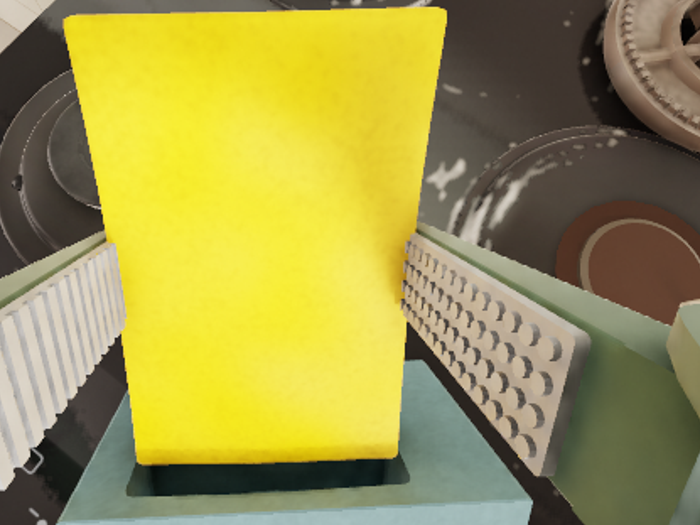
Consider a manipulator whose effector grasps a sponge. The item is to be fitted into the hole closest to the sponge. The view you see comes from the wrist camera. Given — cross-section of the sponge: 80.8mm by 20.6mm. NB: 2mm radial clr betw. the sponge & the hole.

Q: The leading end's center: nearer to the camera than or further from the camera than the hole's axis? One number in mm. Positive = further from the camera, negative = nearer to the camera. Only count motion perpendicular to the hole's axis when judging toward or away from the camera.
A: 5
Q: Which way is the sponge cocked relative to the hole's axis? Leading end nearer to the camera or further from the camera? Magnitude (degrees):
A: 0°
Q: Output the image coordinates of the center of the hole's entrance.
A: x=267, y=461
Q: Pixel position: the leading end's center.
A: x=267, y=442
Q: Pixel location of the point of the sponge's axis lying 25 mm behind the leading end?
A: x=265, y=376
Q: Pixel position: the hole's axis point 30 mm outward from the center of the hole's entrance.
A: x=263, y=379
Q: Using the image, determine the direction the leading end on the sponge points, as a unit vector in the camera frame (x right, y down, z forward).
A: [0.02, 0.94, 0.34]
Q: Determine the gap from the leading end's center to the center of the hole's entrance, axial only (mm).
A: 3
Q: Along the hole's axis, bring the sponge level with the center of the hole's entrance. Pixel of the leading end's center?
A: x=267, y=449
